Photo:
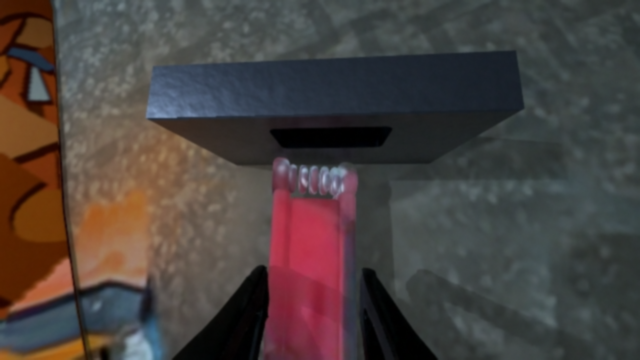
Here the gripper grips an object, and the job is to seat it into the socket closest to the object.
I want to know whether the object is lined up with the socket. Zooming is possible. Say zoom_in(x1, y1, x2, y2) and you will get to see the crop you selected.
zoom_in(120, 30, 450, 360)
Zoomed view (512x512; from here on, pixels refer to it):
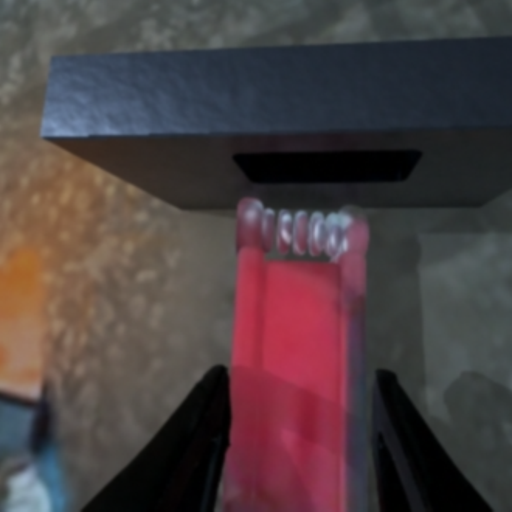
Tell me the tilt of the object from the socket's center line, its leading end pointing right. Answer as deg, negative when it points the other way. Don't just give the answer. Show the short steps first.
Leading end at (301, 202)
50 mm back along its center line: (297, 356)
If it were straight, that would be at (299, 356)
The difference has a component of 2.6 px left
At about 3.17 px/mm, that's 2.6 / 3.17 = 0.8 mm
Its tail end leans asin(0.8 / 50) = 1° that way, so its leading end points right
Final answer: +1
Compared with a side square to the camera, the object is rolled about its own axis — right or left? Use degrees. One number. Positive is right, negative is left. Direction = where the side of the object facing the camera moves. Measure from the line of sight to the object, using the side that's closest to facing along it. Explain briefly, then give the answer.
Across its leading end, its midline runs from (240, 198) to (359, 207)
Square to the camera, that would run from (240, 200) to (361, 204)
So it's rolled about 9° right
Final answer: +9
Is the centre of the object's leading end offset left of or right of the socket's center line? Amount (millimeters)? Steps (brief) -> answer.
Leading end at (301, 202), socket at (326, 169)
Gap along the axis ≈ 1.8 mm
Pushed straight in, it lands at (301, 197)
Its miss has a component of 24.2 px left
Scale that way ≈ 3.32 px/mm
Offset = 24.2 / 3.32 = 7.3 mm
Final answer: 7.3 mm left
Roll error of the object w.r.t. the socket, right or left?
right
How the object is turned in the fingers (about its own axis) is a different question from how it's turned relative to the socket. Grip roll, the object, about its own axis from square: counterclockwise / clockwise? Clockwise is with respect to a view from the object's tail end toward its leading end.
clockwise
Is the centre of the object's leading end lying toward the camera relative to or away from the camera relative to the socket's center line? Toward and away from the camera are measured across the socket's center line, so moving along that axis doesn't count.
away
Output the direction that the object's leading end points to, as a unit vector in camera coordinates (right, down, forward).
[0.02, -0.98, 0.19]
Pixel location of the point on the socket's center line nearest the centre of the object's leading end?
(326, 175)
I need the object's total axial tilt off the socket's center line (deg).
2
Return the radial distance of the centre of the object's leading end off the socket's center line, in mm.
29.5
